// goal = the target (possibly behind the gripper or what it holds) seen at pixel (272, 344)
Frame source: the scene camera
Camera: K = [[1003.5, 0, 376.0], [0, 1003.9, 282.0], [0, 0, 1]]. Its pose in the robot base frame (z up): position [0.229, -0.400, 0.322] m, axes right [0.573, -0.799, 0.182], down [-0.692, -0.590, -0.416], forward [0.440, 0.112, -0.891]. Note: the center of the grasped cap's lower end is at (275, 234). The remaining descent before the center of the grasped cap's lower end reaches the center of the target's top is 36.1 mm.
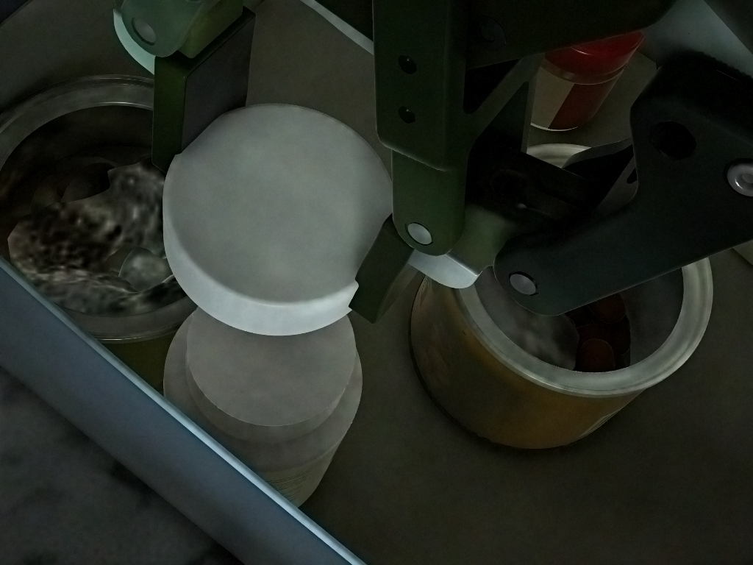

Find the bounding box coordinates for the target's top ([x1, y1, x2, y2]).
[187, 269, 355, 425]

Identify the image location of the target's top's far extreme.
(288, 269)

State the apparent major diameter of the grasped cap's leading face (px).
221

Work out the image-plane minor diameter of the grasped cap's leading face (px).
194

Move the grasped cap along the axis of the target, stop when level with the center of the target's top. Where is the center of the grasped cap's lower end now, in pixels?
(262, 301)

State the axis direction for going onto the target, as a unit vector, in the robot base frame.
[0.00, 0.00, -1.00]

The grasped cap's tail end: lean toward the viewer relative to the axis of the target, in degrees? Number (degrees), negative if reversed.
0.7

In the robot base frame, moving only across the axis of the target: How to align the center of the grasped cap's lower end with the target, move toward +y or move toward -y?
-y

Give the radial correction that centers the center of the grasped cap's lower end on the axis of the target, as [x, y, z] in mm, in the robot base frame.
[-7.3, -9.0, 0.0]

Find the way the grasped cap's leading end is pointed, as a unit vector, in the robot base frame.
[0.01, 0.01, -1.00]

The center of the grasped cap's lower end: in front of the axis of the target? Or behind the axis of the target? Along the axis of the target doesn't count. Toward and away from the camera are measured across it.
behind
